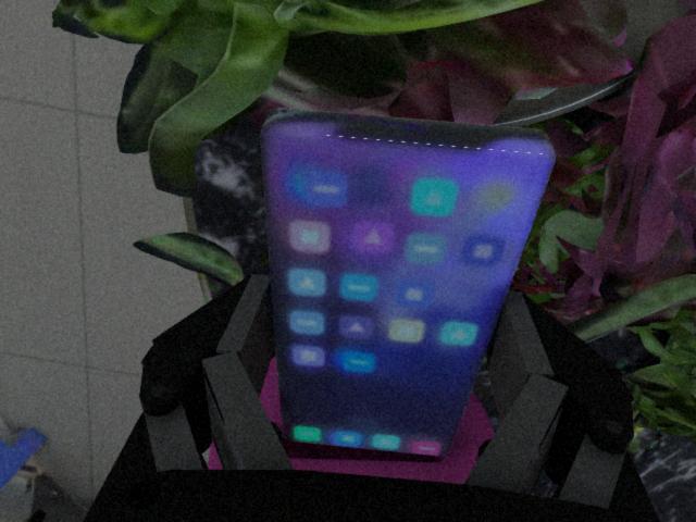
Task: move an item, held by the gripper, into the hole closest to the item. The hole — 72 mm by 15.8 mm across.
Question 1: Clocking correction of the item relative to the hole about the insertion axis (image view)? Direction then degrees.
CCW 2 deg

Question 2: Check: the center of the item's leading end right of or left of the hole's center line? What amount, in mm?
Right, 5 mm

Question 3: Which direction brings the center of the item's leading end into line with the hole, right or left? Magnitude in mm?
Left, 5 mm

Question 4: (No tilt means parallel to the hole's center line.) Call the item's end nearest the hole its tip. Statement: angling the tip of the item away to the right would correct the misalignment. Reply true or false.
true

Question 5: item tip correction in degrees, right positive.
4

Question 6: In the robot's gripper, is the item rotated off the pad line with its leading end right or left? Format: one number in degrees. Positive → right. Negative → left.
-2

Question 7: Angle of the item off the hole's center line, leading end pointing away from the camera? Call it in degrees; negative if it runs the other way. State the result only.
2
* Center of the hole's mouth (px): [353, 441]
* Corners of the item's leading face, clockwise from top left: [287, 419], [445, 434], [446, 458], [283, 442]
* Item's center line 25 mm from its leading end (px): [370, 404]
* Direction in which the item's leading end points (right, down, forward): [-0.05, 0.74, 0.67]
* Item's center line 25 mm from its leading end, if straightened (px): [365, 402]
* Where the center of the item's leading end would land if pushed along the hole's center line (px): [365, 441]
